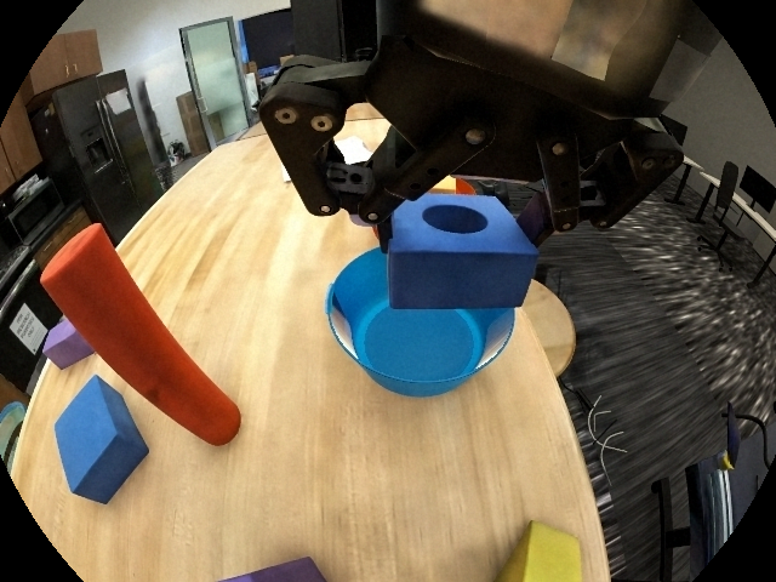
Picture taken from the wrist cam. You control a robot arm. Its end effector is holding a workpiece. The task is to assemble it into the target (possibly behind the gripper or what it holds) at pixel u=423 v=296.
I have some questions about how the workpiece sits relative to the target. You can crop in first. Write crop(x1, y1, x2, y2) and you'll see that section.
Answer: crop(260, 120, 610, 470)
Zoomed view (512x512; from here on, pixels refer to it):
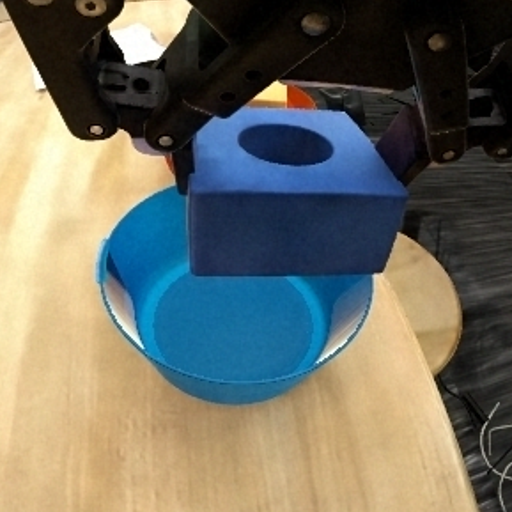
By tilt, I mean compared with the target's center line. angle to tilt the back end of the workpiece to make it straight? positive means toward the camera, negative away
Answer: +7°
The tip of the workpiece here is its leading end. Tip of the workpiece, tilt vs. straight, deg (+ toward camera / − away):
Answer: 7°
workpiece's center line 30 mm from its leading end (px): (282, 157)
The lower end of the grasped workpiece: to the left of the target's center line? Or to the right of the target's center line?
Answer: right
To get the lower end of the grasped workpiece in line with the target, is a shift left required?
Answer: yes
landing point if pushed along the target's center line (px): (272, 237)
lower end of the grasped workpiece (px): (274, 218)
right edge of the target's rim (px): (370, 273)
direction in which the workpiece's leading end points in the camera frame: [0.01, 0.78, 0.63]
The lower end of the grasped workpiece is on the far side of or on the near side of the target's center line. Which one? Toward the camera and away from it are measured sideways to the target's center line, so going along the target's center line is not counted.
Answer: far side
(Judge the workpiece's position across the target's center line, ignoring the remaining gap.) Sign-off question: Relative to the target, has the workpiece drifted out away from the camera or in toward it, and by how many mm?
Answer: Out away from the camera, 15 mm
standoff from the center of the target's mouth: 11 mm
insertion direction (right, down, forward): [0.04, 0.70, 0.72]
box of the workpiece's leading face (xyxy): [185, 175, 385, 279]
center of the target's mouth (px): (239, 258)
